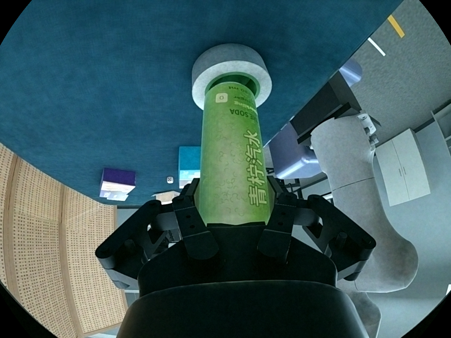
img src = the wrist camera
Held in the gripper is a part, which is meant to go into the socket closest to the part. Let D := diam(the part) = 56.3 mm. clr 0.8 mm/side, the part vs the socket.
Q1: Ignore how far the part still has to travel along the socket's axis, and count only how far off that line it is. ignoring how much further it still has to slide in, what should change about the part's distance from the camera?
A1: make it farther
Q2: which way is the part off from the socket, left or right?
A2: left
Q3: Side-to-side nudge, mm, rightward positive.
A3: 5 mm
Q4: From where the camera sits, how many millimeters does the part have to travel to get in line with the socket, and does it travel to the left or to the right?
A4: 5 mm, to the right
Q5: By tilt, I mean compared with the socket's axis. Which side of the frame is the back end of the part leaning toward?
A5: Left
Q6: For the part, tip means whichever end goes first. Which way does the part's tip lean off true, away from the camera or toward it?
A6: Away
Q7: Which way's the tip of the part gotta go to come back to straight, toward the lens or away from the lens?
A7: Toward
